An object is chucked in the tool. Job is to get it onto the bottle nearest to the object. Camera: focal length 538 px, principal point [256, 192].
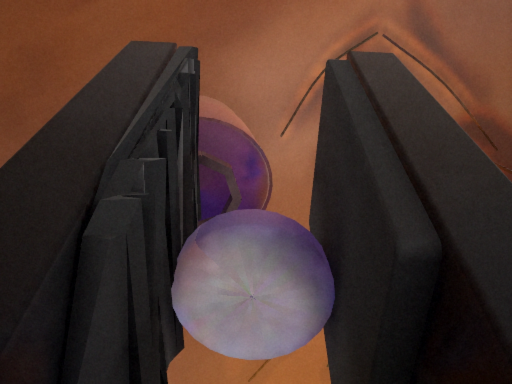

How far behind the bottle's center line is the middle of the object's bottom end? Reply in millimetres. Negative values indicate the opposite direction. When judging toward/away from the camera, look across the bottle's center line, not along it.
+3.5

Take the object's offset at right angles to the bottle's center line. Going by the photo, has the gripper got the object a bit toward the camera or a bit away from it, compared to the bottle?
A bit away from the camera, 3.5 mm.

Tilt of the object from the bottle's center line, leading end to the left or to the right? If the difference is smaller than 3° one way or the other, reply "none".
right

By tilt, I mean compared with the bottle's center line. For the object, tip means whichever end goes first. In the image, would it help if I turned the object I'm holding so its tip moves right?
No

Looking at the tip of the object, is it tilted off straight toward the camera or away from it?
Away

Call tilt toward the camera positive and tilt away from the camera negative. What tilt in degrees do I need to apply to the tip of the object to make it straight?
+2.8°

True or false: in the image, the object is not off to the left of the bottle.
True

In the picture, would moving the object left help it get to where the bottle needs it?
Yes

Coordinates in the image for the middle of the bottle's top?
[199, 197]

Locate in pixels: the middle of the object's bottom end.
[253, 270]

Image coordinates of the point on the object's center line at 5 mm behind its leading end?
[253, 287]

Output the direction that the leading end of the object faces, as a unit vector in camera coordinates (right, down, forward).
[0.00, -0.23, 0.97]

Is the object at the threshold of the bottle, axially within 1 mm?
no

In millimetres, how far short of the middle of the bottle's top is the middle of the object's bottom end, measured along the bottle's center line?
23.2 mm

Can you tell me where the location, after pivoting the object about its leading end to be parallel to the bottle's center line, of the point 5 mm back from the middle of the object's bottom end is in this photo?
[257, 289]

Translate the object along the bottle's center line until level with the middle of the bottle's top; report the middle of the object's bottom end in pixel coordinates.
[238, 212]
